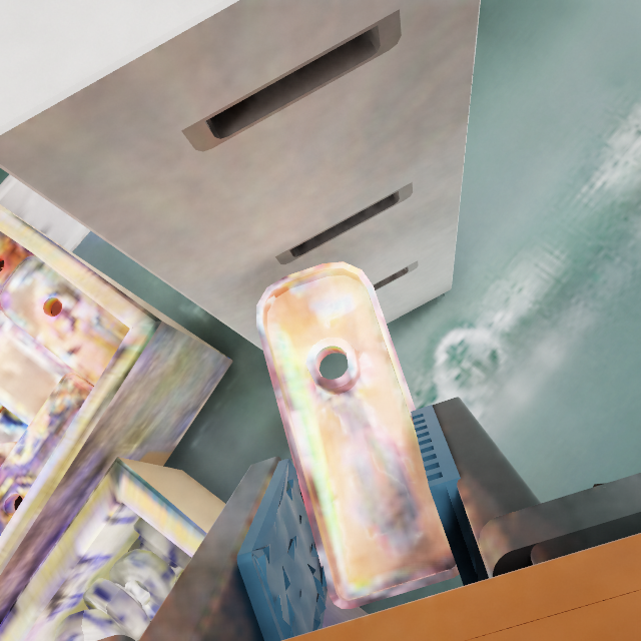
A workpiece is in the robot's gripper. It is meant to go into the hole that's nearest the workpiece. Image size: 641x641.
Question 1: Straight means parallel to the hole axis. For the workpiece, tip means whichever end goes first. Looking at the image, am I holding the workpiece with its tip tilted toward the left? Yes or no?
No

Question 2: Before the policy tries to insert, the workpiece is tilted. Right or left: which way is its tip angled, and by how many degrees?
Right, 10 degrees

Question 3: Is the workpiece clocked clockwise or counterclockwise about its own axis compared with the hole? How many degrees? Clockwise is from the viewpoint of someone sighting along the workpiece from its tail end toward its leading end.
clockwise, 2 deg

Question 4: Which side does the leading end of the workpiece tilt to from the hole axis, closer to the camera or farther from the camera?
farther

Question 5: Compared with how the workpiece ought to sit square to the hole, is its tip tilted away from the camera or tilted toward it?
Away from the camera

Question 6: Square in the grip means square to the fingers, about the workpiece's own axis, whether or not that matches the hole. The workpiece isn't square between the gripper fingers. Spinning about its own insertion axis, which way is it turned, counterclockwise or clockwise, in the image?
clockwise

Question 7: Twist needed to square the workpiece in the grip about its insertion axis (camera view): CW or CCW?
CCW

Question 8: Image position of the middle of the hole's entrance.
(345, 225)

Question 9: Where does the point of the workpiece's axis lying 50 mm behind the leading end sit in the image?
(381, 522)

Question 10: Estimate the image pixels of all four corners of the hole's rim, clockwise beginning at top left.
(289, 250), (398, 190), (399, 201), (294, 258)

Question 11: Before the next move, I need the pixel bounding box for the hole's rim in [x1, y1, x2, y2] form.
[289, 190, 399, 258]

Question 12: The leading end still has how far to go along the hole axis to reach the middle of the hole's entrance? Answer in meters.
0.006 m

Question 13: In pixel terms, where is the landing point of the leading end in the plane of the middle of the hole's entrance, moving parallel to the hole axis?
(293, 251)

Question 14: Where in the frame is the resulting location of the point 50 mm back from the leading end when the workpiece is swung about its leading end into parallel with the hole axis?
(426, 503)

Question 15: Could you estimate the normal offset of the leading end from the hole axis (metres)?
0.012 m
